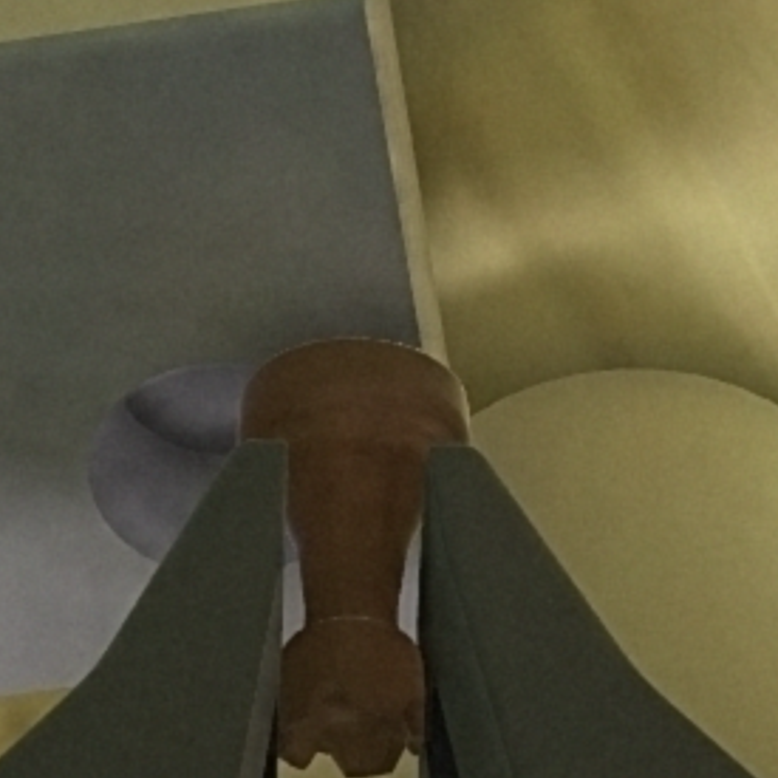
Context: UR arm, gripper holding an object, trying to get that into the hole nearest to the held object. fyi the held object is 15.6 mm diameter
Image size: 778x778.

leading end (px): (353, 403)
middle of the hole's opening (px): (222, 473)
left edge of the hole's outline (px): (87, 470)
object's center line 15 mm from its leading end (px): (352, 601)
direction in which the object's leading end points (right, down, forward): [0.00, -0.72, 0.69]
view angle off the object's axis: 55°
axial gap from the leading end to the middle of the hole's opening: 8 mm
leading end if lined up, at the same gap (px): (217, 544)
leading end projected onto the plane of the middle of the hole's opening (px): (352, 335)

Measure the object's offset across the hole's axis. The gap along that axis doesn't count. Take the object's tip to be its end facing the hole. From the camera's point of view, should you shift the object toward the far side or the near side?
The far side

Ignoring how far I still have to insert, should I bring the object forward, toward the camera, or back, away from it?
I should bring it back.

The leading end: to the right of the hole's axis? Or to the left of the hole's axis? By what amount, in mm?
9 mm right

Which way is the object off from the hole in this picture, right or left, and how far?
Right, 9 mm

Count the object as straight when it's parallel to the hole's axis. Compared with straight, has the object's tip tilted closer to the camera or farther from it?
Closer to the camera.
